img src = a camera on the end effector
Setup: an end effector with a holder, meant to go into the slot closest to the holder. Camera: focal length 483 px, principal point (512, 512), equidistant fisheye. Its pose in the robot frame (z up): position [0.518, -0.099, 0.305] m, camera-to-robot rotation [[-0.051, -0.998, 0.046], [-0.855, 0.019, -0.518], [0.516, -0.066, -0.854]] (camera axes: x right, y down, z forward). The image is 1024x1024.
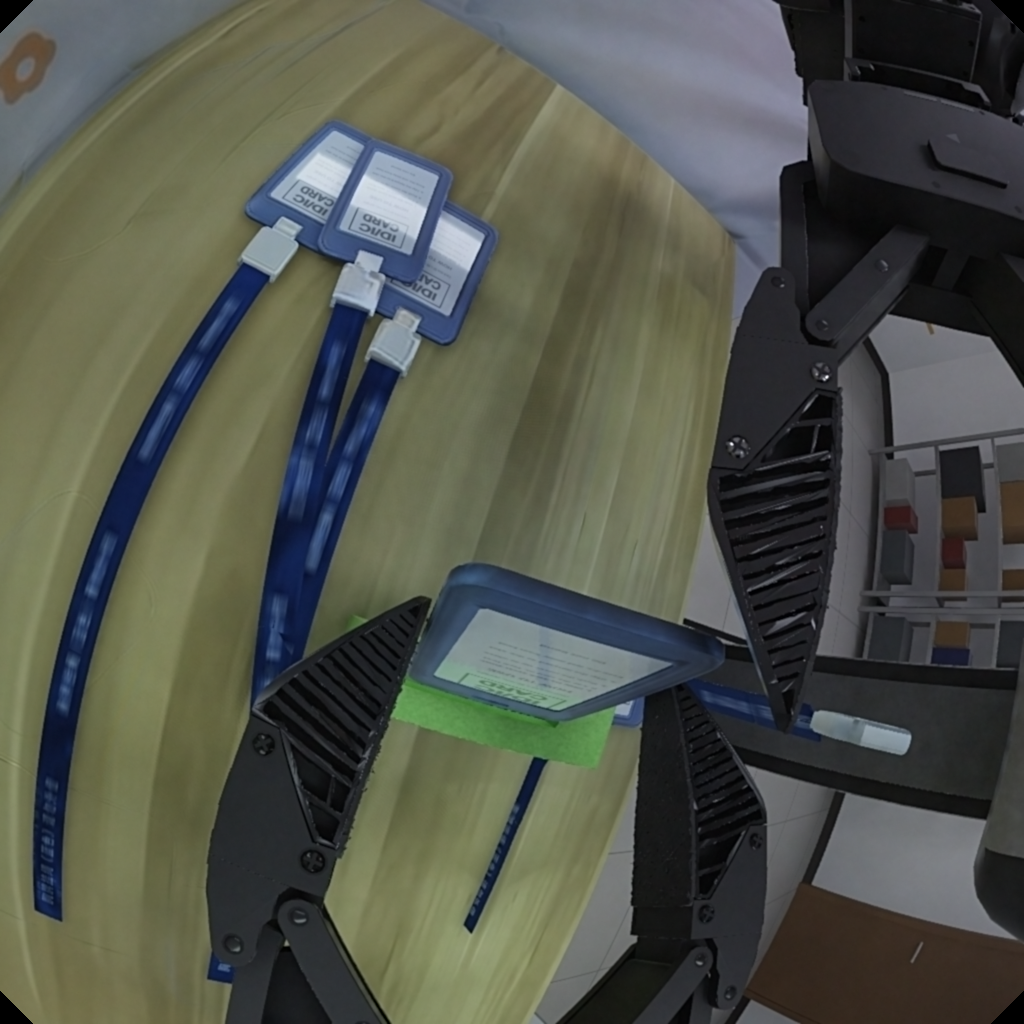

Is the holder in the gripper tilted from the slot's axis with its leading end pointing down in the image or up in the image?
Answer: down
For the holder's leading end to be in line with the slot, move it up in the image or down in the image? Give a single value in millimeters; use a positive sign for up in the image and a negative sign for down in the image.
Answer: 0
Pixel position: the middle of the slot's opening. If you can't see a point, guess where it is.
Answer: (479, 695)
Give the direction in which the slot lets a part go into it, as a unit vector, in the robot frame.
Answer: [-0.14, -0.32, -0.94]
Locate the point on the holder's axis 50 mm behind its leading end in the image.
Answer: (524, 674)
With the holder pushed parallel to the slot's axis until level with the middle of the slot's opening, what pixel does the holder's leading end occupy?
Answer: (485, 696)
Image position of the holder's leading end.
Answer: (486, 698)
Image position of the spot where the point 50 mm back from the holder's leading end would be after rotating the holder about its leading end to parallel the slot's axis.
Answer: (512, 725)
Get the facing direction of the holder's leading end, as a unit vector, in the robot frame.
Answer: [-0.45, -0.17, -0.88]
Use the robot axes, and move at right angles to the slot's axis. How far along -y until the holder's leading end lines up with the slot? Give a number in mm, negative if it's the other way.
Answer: -2
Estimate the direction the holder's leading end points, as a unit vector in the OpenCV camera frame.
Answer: [-0.28, 0.50, 0.82]
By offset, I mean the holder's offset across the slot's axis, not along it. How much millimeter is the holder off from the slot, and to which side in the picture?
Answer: 3 mm to the right
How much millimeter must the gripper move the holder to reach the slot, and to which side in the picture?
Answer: 3 mm to the left
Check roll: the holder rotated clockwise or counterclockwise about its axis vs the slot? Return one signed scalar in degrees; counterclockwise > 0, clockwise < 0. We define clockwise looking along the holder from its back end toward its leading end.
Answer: 0
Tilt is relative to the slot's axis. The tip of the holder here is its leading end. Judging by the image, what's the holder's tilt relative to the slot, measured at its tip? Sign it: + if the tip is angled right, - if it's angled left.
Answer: -5°
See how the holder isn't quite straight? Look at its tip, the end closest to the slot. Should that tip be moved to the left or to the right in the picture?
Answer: Right
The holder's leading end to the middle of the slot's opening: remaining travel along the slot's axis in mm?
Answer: Unclear when looking along the axis: about 0 to 12 mm. A look from the side would help.
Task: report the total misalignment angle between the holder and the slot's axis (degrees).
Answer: 20°
